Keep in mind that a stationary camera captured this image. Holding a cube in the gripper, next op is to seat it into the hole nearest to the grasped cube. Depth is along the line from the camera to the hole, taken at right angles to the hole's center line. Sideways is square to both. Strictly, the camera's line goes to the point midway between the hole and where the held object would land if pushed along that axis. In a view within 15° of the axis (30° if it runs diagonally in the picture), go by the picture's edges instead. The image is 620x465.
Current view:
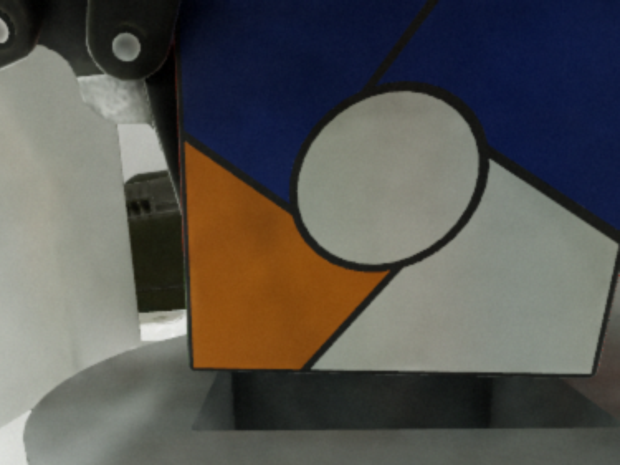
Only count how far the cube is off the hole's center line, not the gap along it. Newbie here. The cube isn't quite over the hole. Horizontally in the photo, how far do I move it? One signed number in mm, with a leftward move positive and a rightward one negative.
-1 mm
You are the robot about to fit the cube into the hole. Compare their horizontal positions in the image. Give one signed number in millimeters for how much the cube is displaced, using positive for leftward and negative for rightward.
+1 mm
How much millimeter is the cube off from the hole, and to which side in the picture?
1 mm to the left
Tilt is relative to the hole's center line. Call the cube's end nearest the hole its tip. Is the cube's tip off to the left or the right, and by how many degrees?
The left, 4°
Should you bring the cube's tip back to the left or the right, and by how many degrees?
The right, 4°
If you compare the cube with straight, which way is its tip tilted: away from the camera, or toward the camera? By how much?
Away from the camera, 2 degrees
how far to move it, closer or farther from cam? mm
closer, 3 mm
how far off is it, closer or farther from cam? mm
farther, 3 mm
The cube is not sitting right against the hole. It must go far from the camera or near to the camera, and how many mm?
Near to the camera, by 3 mm.
